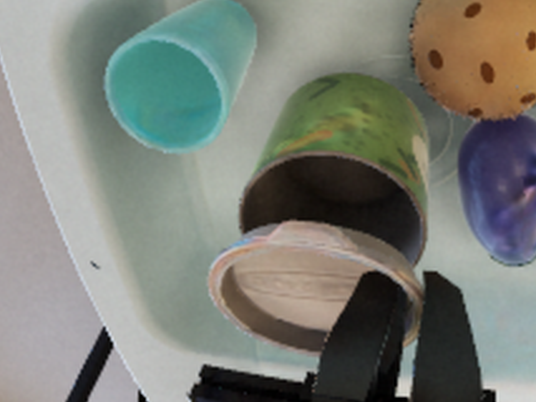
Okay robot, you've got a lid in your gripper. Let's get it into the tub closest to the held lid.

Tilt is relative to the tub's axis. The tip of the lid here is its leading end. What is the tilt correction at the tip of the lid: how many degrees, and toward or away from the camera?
10° away from the camera

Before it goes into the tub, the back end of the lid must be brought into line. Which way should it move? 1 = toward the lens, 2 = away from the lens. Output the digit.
1

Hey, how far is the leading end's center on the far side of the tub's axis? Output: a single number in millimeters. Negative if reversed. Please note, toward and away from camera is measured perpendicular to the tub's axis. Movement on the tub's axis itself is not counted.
0

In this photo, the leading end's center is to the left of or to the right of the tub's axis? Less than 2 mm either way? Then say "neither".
neither

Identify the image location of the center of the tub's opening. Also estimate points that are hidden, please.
(330, 231)

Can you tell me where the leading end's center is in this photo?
(321, 280)

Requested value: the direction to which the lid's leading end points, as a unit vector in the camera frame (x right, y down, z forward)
[0.13, -0.75, 0.65]

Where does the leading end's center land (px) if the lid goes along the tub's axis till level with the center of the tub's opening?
(332, 232)

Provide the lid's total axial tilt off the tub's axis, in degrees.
10°
